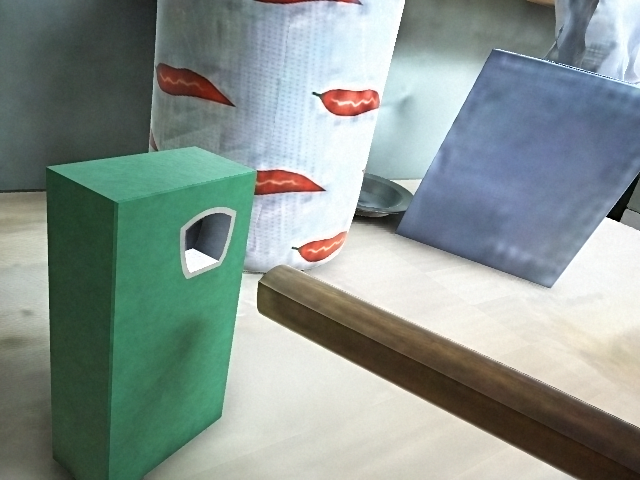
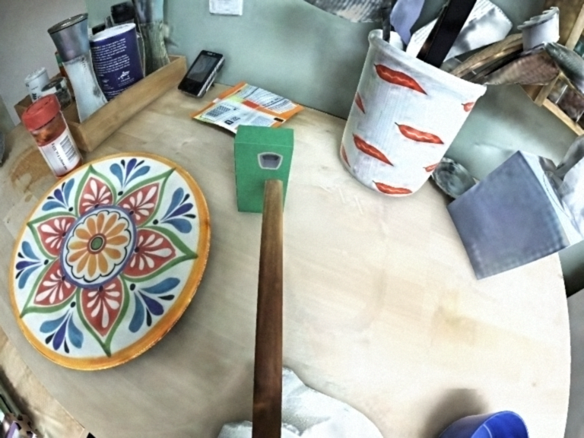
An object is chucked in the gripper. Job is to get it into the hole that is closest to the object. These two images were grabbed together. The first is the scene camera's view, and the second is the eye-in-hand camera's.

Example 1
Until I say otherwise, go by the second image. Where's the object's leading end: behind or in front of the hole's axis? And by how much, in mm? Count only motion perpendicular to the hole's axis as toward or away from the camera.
behind, 7.3 mm
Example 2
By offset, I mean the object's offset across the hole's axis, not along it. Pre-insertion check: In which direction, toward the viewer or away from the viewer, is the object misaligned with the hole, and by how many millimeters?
Away from the viewer, 7.3 mm
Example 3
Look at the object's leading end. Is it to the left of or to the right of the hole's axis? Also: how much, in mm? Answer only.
right, 4.8 mm
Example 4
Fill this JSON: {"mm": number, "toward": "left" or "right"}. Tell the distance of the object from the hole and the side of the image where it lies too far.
{"mm": 4.8, "toward": "right"}
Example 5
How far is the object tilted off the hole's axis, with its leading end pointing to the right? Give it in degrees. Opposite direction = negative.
-0.6
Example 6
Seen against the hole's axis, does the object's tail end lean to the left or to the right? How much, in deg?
right, 0.6°
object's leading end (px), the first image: (270, 286)
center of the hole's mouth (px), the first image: (207, 241)
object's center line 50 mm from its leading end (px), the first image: (437, 371)
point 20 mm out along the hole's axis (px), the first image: (263, 268)
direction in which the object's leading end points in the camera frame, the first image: [-0.83, -0.36, 0.42]
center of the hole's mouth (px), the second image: (269, 160)
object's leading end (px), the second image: (273, 183)
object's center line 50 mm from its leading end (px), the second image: (271, 235)
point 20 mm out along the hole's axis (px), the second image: (268, 177)
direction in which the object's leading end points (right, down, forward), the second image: [-0.01, -0.82, 0.57]
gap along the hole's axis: 20.0 mm
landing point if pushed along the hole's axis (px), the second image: (274, 167)
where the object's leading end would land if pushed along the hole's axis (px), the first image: (217, 259)
